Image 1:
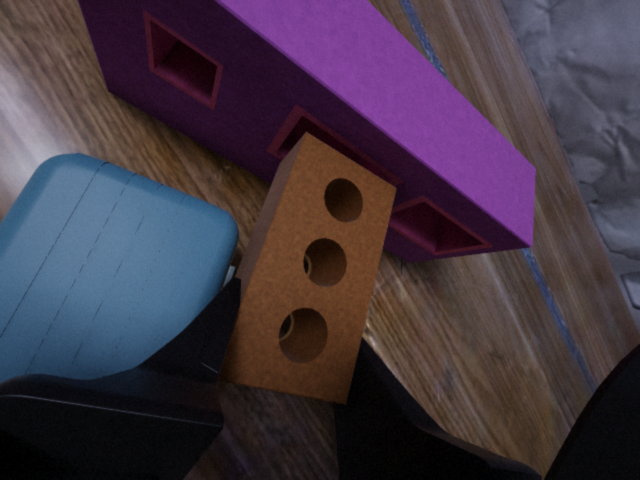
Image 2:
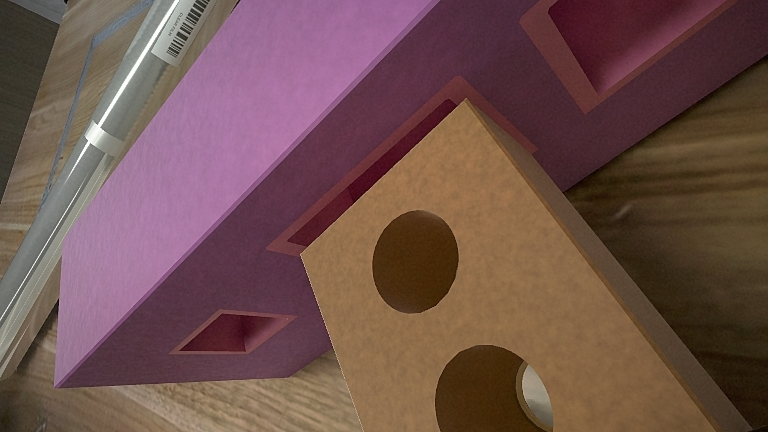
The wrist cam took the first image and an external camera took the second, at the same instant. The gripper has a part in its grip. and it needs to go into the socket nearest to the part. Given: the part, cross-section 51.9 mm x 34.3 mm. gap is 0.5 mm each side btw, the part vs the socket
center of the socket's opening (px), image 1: (331, 165)
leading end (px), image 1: (336, 175)
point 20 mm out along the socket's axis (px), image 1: (319, 197)
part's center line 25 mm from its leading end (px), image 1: (322, 218)
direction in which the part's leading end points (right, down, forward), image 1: [0.28, -0.91, 0.29]
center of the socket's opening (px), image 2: (404, 198)
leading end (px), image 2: (417, 202)
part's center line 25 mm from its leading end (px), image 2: (467, 289)
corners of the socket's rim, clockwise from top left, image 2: (285, 241), (448, 97), (518, 156), (375, 263)
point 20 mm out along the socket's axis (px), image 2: (434, 264)
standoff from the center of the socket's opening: 4.6 mm
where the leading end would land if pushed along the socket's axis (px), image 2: (410, 187)
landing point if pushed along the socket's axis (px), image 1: (339, 167)
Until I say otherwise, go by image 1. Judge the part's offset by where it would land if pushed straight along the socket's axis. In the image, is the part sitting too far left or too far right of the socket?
Right
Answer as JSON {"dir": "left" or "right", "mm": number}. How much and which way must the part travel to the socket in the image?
{"dir": "left", "mm": 4.0}
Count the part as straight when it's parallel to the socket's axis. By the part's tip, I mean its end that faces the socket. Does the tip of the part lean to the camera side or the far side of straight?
It leans to the camera side, by 3°.
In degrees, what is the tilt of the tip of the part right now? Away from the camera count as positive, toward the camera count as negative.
-3°
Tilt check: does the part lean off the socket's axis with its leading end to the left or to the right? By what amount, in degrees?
left, 2°
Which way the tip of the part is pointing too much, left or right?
It points too much to the left.
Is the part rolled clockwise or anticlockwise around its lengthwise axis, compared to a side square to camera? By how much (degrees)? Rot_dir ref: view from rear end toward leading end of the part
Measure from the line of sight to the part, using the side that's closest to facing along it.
clockwise, 22°
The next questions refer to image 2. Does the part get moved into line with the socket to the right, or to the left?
left
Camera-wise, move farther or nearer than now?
Farther
